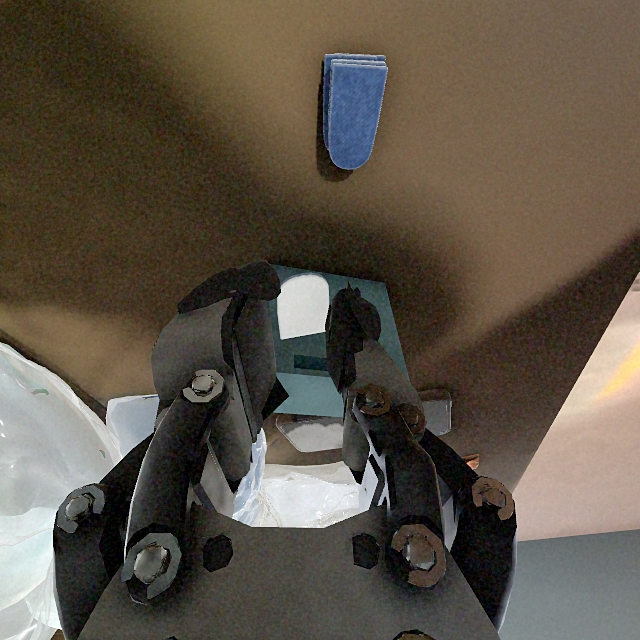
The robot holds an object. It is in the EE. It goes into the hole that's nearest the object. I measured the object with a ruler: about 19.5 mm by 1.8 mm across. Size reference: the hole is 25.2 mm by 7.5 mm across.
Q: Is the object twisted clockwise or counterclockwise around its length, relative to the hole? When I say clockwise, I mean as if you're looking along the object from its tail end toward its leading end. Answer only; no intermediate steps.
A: Counterclockwise

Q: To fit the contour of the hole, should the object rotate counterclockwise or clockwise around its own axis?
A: Clockwise

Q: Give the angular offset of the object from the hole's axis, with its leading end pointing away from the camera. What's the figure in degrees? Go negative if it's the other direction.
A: +13

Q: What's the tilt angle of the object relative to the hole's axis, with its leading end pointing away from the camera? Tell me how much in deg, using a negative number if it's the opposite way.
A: +13

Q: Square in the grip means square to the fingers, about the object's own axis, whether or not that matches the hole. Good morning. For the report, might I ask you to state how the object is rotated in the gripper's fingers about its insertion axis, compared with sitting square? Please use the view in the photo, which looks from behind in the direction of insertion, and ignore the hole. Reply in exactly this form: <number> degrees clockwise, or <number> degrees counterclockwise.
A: 12 degrees counterclockwise

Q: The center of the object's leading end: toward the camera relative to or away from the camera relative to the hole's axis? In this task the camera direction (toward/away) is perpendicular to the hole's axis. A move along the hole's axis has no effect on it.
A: Toward

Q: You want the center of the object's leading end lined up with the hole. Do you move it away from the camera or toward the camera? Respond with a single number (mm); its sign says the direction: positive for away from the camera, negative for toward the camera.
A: +7.8

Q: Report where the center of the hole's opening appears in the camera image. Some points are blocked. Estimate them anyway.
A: (320, 363)

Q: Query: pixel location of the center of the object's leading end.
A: (304, 333)

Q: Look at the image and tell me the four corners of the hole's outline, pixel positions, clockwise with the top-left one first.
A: (293, 354), (344, 359), (346, 373), (293, 367)

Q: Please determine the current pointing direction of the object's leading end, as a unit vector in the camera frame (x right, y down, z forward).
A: [-0.02, 0.54, 0.84]

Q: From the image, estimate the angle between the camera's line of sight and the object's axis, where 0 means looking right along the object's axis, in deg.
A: 31

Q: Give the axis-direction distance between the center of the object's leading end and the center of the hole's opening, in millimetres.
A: 24.5

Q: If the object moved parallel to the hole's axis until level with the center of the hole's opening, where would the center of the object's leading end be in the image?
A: (292, 366)

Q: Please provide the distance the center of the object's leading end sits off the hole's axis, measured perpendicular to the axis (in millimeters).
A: 13.7
